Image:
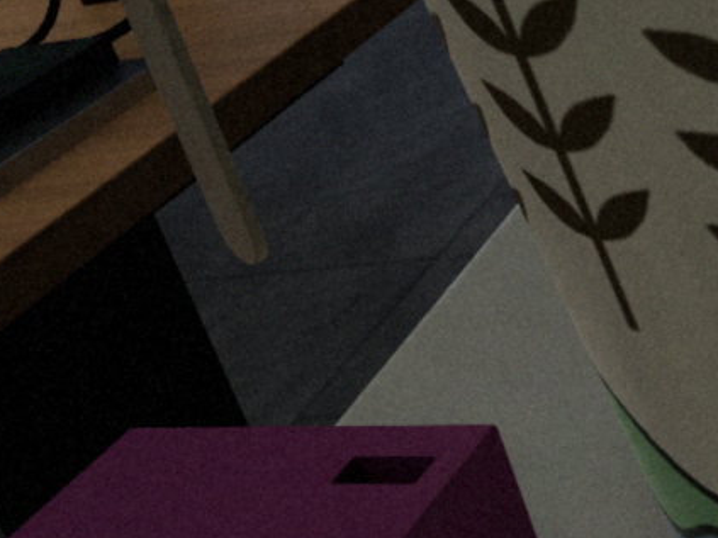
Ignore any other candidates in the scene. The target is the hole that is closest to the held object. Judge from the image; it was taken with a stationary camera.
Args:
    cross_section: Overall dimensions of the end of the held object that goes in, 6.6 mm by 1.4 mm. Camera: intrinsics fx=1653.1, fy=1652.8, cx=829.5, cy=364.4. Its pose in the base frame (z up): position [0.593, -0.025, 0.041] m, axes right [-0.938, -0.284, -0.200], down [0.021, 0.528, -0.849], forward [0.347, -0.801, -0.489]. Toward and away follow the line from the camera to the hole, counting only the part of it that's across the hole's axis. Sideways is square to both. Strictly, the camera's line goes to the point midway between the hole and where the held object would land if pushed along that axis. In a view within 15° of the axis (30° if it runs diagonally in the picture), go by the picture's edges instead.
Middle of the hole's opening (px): [383, 470]
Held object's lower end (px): [253, 261]
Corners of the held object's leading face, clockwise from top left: [233, 259], [245, 253], [274, 263], [262, 269]
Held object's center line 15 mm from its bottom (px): [190, 112]
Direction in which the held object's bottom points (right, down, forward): [0.20, 0.85, 0.49]
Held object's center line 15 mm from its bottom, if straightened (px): [190, 112]
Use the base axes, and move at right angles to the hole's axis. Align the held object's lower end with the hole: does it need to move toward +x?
No
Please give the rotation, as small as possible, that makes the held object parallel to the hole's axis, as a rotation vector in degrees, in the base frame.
[0, 0, 0]
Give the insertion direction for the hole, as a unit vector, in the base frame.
[0.00, 0.00, -1.00]
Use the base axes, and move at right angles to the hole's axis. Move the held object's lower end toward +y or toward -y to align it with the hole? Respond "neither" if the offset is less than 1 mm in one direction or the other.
-y
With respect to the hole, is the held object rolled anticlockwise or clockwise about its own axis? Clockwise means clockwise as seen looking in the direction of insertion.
Clockwise
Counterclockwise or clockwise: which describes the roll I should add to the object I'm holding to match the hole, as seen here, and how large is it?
Counterclockwise, 26°.
